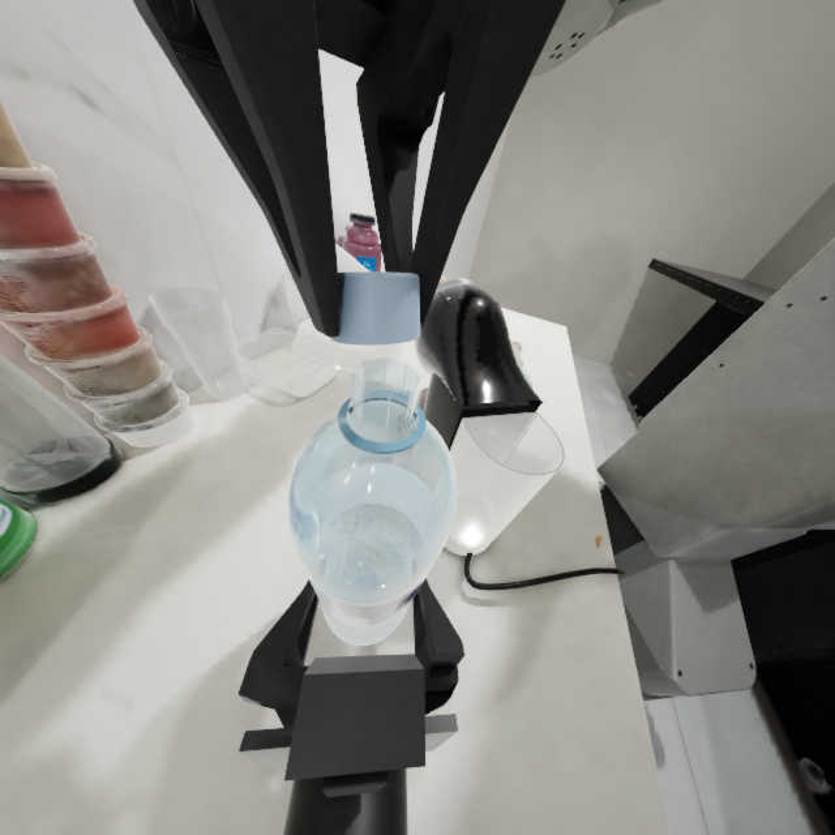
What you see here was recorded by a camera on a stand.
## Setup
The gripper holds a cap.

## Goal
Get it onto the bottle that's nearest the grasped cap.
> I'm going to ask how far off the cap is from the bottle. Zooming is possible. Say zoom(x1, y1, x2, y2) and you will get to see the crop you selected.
zoom(250, 280, 480, 510)
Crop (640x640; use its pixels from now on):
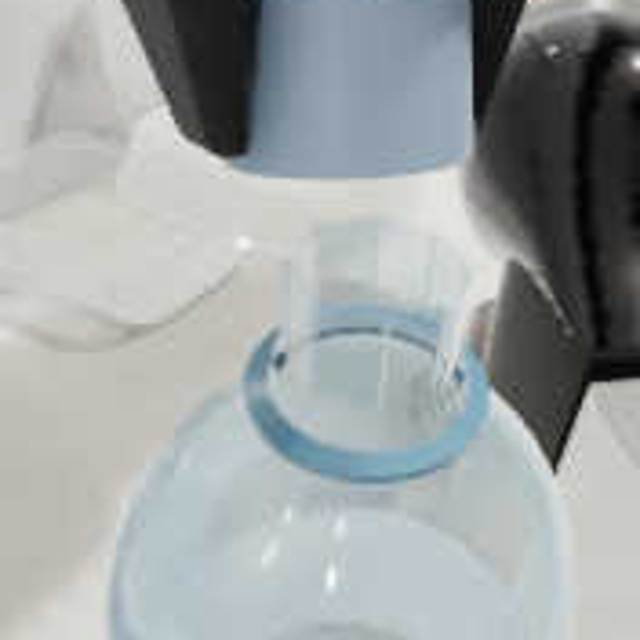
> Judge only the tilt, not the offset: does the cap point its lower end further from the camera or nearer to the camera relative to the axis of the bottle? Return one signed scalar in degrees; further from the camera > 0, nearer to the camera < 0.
-15
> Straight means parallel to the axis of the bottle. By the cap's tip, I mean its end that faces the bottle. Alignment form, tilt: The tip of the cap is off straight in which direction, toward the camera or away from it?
The tip is off straight by 15° toward the camera.
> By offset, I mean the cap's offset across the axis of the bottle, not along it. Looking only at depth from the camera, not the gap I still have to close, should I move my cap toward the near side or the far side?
Toward the near side.
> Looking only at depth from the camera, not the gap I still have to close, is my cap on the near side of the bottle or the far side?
It's on the far side.
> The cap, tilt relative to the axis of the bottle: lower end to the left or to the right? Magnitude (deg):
8 degrees right
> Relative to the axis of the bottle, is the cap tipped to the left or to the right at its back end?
Left
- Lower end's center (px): (351, 154)
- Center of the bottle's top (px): (380, 263)
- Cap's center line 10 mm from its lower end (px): (343, 59)
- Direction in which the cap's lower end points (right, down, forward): [0.00, 0.88, 0.47]
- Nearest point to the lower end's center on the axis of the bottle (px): (387, 194)
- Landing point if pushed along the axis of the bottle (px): (347, 222)
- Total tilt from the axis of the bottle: 17 degrees
